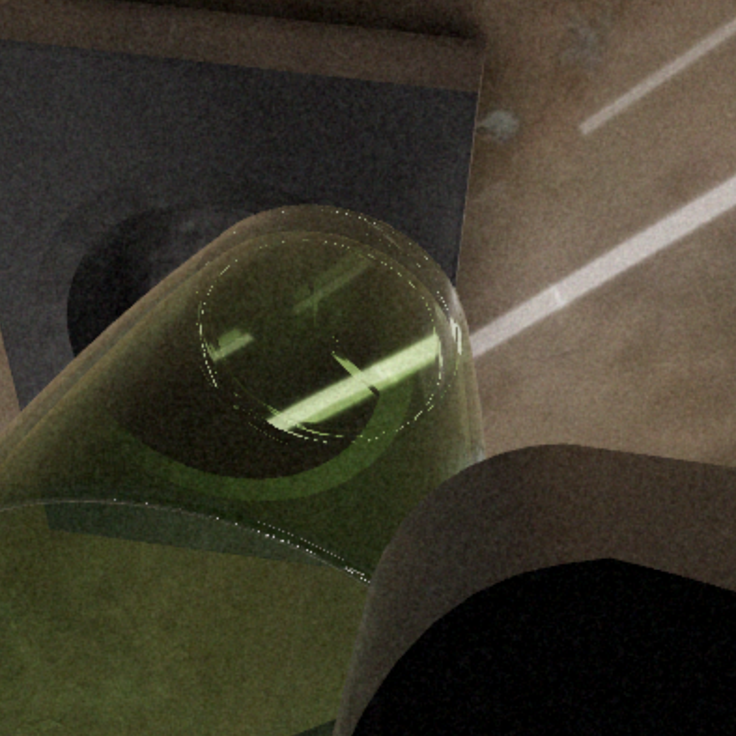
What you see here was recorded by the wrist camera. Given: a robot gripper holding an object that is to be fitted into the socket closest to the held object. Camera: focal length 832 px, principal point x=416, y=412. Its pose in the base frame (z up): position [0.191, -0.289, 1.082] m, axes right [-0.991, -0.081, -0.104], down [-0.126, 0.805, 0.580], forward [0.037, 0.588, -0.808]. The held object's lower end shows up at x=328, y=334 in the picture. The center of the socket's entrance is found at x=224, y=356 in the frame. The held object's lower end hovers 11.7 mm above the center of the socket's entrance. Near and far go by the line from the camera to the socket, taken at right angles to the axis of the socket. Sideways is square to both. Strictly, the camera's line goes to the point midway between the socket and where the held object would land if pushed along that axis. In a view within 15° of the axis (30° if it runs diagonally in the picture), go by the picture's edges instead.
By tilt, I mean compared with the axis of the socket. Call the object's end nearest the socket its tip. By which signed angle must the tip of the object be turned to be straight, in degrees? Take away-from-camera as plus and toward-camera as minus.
+3°
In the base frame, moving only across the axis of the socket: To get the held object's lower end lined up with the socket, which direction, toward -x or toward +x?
+x
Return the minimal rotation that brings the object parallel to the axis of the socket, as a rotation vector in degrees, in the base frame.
[3, -1, 0]
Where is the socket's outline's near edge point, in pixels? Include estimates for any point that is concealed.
x=281, y=225
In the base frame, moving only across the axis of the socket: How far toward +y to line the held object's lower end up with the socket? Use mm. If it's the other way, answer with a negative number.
17.0
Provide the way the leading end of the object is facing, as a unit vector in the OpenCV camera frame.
[0.13, -0.62, 0.77]
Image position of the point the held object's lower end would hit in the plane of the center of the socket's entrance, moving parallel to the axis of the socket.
x=338, y=308
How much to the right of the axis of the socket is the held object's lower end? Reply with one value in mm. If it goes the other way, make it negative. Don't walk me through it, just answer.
19.2
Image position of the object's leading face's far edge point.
x=280, y=426
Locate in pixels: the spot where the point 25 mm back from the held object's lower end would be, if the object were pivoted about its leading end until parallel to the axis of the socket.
x=304, y=399
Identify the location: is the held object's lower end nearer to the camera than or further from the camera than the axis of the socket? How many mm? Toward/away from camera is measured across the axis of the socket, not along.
26.1 mm nearer
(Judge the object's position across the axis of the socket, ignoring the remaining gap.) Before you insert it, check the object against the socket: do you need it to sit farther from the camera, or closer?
Farther
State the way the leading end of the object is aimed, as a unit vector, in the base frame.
[-0.02, -0.06, -1.00]
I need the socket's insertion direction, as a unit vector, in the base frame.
[0.00, 0.00, -1.00]
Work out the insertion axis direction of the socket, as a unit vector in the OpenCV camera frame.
[0.10, -0.58, 0.81]
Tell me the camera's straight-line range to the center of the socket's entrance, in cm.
20.8 cm
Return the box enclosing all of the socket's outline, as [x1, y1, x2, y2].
[67, 205, 382, 478]
